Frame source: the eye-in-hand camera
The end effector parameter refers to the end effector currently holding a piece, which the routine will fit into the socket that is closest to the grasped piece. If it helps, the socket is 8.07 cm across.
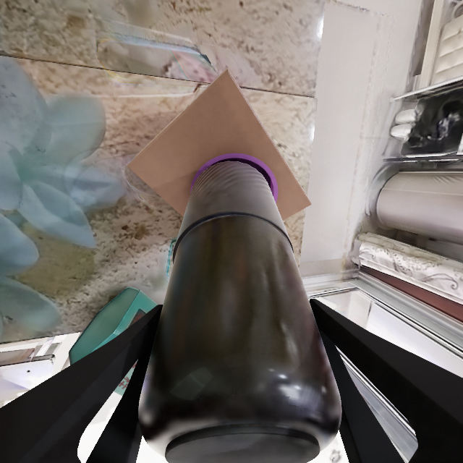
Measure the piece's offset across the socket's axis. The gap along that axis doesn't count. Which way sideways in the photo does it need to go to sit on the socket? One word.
right

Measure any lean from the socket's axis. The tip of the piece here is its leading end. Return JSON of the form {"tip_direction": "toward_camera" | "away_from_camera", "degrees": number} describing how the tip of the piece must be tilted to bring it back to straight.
{"tip_direction": "toward_camera", "degrees": 6}

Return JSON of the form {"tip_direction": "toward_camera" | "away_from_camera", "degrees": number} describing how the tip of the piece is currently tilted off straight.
{"tip_direction": "away_from_camera", "degrees": 6}
